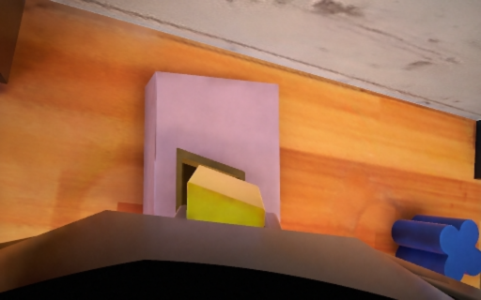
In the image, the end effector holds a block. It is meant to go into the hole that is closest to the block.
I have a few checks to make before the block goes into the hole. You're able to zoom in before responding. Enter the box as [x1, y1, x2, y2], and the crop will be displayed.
[130, 110, 310, 290]
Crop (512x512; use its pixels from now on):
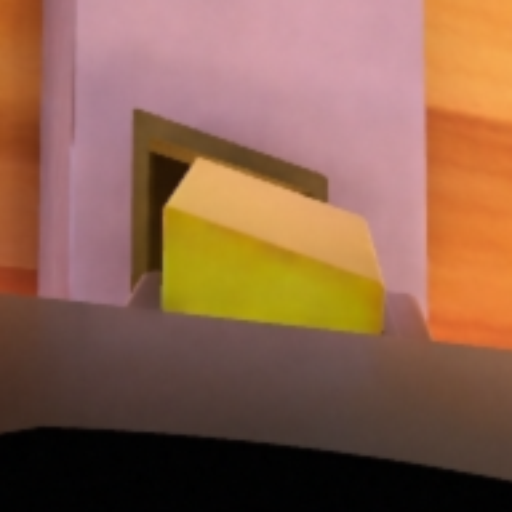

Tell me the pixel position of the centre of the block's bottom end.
[278, 306]

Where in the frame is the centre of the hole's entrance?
[233, 285]

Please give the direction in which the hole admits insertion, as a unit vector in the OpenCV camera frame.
[-0.39, 0.08, 0.92]

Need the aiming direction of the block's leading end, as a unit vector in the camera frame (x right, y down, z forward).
[-0.01, -0.11, 0.99]

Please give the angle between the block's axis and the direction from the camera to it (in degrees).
16 degrees

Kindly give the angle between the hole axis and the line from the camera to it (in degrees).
19 degrees

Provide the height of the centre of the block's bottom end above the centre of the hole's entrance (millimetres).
11 mm

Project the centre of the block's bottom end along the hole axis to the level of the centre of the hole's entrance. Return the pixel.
[254, 300]

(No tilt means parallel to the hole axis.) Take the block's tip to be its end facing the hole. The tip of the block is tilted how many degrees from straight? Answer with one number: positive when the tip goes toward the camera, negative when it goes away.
-19°

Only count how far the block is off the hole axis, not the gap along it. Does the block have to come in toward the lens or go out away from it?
in

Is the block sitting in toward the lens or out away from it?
out

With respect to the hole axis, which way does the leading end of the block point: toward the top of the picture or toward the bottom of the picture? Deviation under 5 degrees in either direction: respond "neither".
Up

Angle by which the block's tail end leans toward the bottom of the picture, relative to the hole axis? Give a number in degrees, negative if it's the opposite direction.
16
